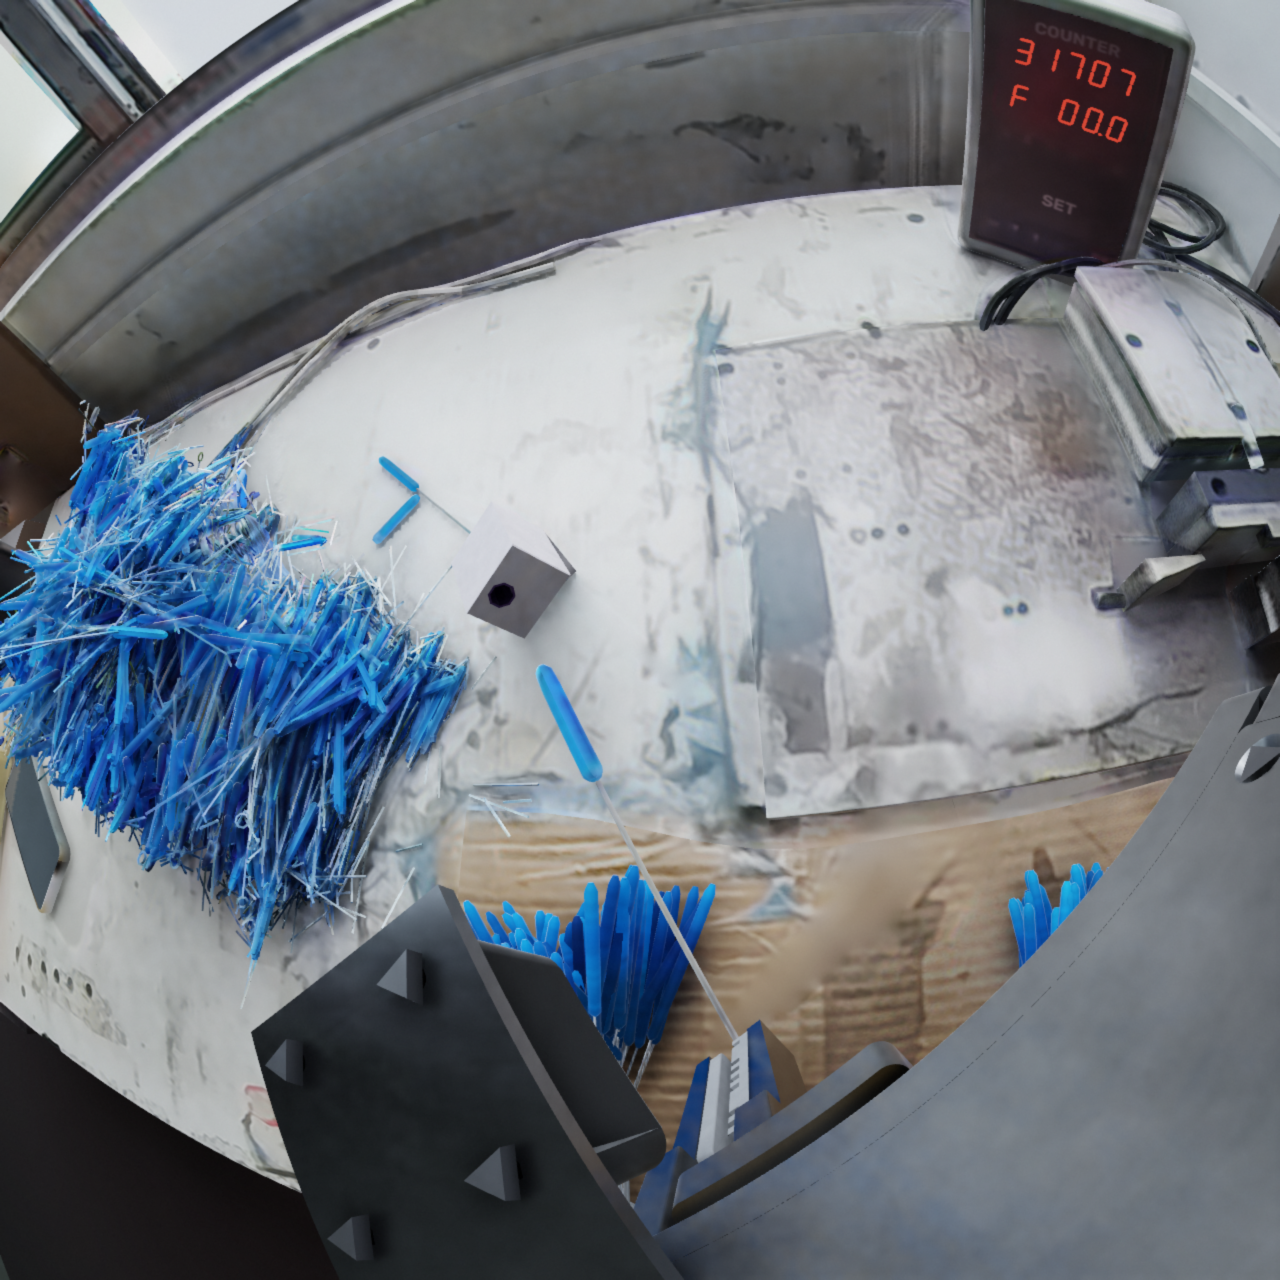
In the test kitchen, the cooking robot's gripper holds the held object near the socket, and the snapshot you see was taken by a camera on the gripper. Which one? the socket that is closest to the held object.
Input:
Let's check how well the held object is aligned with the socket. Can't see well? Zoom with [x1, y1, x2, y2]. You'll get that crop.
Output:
[420, 540, 640, 760]
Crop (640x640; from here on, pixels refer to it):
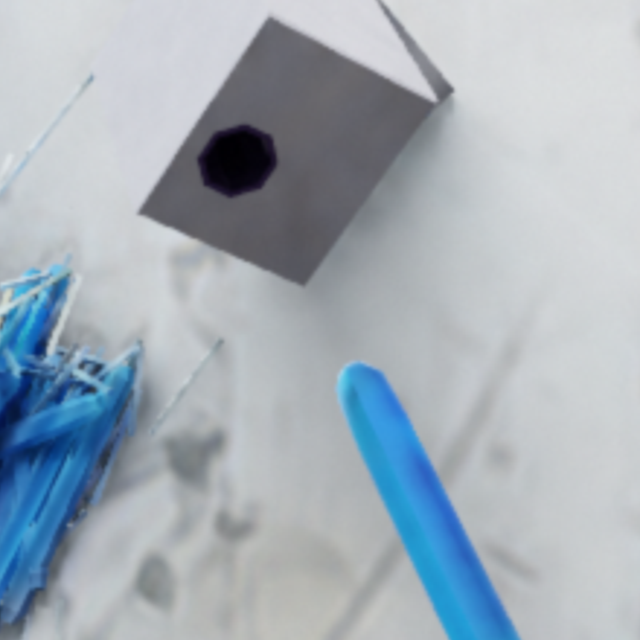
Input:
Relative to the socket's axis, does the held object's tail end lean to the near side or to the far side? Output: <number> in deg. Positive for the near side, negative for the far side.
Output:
-9
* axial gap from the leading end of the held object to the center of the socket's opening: 40 mm
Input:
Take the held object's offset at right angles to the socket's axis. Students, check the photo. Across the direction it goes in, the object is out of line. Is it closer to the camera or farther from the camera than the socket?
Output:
Farther
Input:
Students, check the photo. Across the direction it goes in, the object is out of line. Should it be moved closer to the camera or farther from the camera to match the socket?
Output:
Closer
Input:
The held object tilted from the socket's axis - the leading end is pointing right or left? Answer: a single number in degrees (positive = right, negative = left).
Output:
-1
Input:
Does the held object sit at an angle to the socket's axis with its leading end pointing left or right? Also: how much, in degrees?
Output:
left, 1°
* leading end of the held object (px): (353, 371)
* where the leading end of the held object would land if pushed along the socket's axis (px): (270, 181)
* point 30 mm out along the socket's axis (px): (293, 296)
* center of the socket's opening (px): (237, 161)
